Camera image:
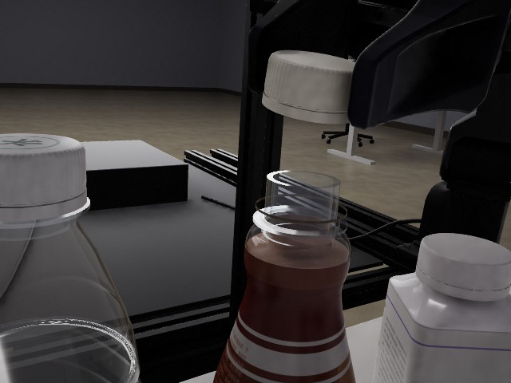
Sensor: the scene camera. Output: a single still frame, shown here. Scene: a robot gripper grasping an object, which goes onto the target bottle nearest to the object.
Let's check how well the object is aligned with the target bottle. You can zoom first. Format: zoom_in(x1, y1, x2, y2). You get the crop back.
zoom_in(200, 40, 400, 240)
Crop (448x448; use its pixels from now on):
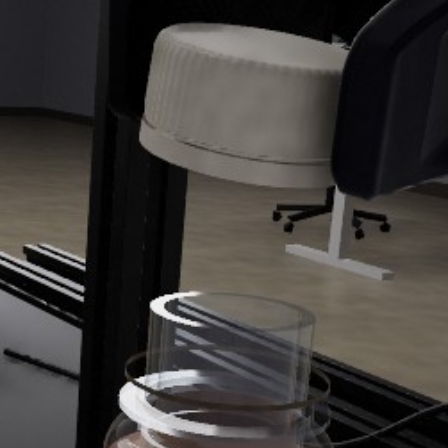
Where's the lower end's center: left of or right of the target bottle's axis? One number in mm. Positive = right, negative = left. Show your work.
Lower end at (245, 153), target bottle at (232, 310)
Gap along the axis ≈ 23.9 mm
Pushed straight on, it lands at (231, 310)
Its miss has a component of 1.5 px left
Scale that way ≈ 6.56 px/mm
Offset = 1.5 / 6.56 = 0.2 mm
=> -0.2
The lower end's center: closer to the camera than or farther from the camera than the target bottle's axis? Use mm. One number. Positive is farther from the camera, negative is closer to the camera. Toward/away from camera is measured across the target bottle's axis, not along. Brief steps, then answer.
Lower end at (245, 153), target bottle at (232, 310)
Gap along the axis ≈ 23.9 mm
Pushed straight on, it lands at (231, 310)
Its miss has a component of 0.2 px closer to the camera
Scale that way ≈ 1.49 px/mm
Offset = 0.2 / 1.49 = 0.1 mm
=> -0.1
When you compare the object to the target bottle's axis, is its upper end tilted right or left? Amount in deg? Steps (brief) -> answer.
Lower end at (245, 153)
10 mm back along its center line: (258, 86)
If it were straight, that would be at (251, 84)
The difference has a component of 6.8 px right
At about 6.95 px/mm, that's 6.8 / 6.95 = 1.0 mm
Its upper end leans asin(1.0 / 10) = 6° that way, so its lower end points left
=> right, 6 degrees
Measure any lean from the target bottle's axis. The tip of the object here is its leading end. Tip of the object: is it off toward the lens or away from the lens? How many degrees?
Away from the lens, 9°
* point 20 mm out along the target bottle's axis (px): (244, 180)
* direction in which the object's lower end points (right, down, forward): [-0.14, 0.90, 0.41]
